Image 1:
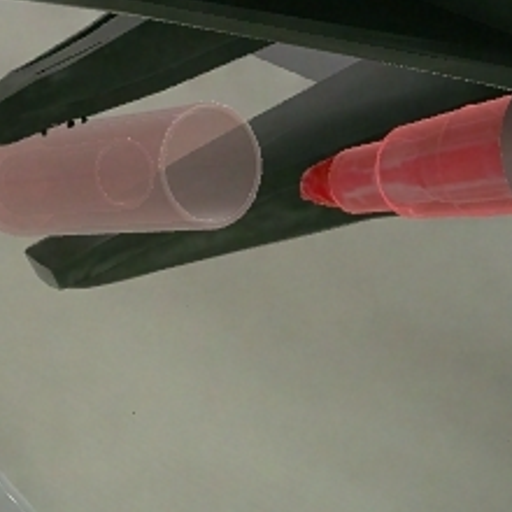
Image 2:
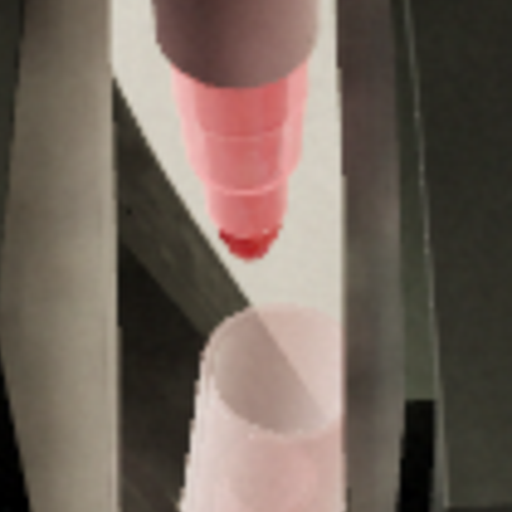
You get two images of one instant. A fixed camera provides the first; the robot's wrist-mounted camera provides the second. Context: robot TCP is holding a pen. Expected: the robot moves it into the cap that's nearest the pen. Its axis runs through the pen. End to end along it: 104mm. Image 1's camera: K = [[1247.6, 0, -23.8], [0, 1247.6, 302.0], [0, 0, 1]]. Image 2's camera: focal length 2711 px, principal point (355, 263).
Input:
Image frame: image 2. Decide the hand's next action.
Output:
Tilt the pen's tail end 6.2° to the right, pivoting on its leading end. Move the pen 4.1 mm to the right and 6.5 mm toward the viewer. Then push it straight in.
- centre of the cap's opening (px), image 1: (211, 165)
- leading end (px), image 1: (303, 186)
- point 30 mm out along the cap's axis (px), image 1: (445, 142)
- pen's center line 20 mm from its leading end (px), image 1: (476, 158)
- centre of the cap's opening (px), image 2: (285, 371)
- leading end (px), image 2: (247, 256)
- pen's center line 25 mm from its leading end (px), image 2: (236, 42)
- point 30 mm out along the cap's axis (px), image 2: (325, 128)
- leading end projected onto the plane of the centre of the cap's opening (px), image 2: (242, 292)
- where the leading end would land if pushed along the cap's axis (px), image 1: (270, 188)

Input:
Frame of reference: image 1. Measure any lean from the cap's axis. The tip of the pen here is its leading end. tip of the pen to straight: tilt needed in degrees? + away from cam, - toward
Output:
+4.7°
